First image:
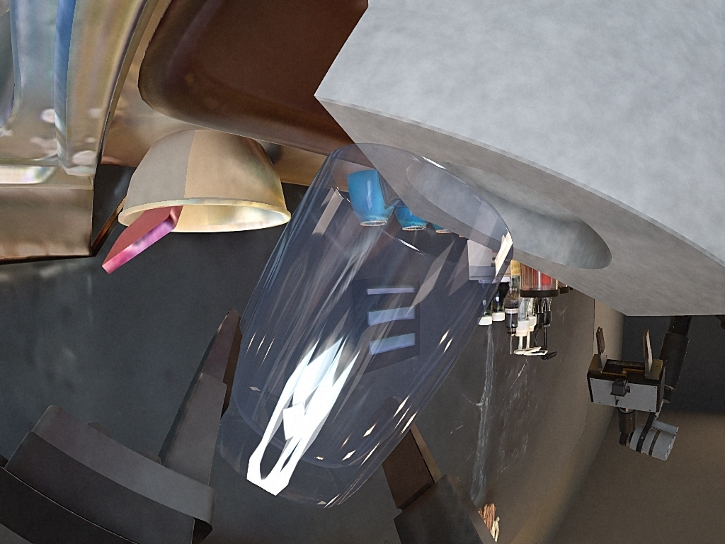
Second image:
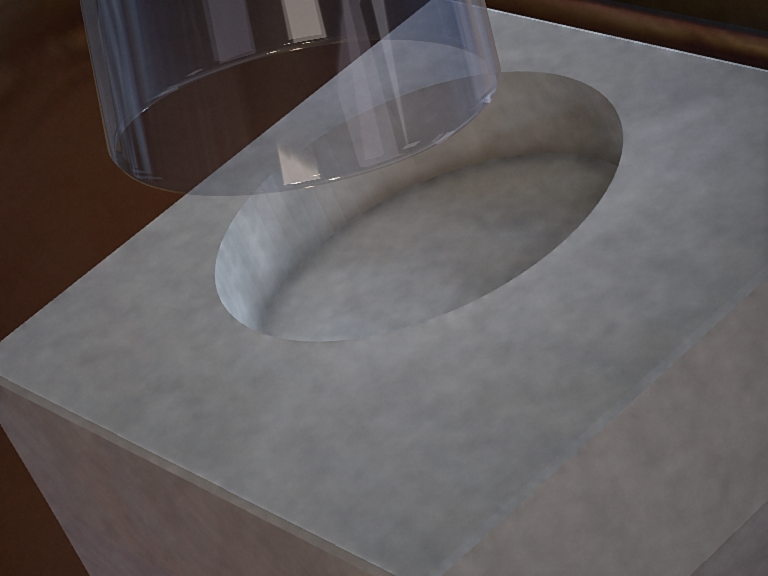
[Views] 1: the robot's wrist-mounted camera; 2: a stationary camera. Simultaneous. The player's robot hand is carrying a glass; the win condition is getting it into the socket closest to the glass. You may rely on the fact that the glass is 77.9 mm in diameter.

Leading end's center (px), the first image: [416, 212]
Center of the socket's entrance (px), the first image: [506, 220]
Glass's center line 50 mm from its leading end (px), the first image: [350, 331]
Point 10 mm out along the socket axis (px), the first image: [496, 245]
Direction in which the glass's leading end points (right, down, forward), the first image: [0.49, -0.85, 0.19]
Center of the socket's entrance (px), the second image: [415, 199]
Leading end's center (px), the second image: [305, 113]
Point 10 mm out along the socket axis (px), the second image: [395, 157]
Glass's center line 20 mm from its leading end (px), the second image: [285, 17]
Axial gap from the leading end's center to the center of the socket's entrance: 11.2 mm
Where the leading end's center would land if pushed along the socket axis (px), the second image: [327, 159]
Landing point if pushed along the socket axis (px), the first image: [429, 186]
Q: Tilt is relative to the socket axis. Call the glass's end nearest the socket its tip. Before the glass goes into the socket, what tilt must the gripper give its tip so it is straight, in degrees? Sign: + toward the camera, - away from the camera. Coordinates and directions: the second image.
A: -6°
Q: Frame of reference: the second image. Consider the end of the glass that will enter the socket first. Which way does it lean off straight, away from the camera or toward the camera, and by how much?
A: Toward the camera, 6°
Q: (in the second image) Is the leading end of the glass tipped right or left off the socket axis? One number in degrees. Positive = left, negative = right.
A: +13
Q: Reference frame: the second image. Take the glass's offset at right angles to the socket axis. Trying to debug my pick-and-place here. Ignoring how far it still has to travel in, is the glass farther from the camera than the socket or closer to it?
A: Farther
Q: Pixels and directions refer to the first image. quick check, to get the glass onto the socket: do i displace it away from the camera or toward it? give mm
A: toward the camera, 2.7 mm
